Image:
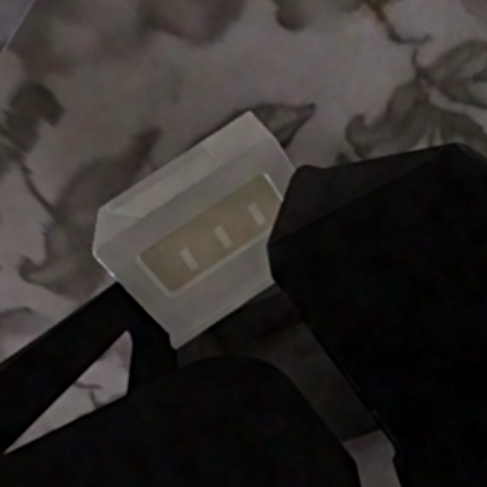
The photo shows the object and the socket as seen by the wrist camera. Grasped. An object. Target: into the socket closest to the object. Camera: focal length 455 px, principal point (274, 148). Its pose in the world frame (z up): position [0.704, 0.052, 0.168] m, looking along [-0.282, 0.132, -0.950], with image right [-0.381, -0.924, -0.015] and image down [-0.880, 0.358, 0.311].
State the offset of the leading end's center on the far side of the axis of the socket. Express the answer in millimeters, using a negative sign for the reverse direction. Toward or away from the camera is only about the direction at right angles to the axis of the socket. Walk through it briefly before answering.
Leading end at (247, 268), socket at (280, 324)
Gap along the axis ≈ 16.3 mm
Pushed straight in, it lands at (273, 313)
Its miss has a component of 13.2 px away from the camera
Scale that way ≈ 2.14 px/mm
Offset = 13.2 / 2.14 = 6.2 mm
Answer: 6.2
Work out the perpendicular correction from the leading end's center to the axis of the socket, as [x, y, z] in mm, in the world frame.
[0.1, -2.3, 5.7]
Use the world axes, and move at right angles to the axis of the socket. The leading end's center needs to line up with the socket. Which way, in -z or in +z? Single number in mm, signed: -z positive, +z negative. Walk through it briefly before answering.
Move right ≈ 0.2 mm, along [0.06, -0.94, -0.34]
Move away from the camera ≈ -6.2 mm, along [-0.02, 0.34, -0.94]
z: 0.2 × -0.34 + -6.2 × -0.94 = 5.8 mm
Answer: -5.8
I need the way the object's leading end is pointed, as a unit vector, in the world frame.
[-0.98, -0.11, -0.17]
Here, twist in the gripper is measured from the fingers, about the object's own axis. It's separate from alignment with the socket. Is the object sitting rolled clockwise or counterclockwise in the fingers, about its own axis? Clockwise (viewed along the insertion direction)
counterclockwise
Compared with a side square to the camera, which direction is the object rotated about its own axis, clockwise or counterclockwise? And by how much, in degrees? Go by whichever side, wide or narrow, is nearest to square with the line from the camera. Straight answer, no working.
clockwise, 9 deg
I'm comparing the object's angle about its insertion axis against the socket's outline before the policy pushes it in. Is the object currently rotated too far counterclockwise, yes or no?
Yes.
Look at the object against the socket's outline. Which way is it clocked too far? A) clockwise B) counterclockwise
B
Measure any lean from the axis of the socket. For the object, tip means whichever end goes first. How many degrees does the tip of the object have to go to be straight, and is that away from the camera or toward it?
8°, toward the camera
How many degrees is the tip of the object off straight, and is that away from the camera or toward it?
8°, away from the camera
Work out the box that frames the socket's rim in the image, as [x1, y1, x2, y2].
[184, 258, 383, 401]
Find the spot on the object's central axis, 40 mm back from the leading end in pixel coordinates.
(161, 155)
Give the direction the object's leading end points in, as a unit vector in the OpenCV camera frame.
[0.48, 0.77, 0.42]
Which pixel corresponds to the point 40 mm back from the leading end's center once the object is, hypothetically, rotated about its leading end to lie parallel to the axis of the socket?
(173, 141)
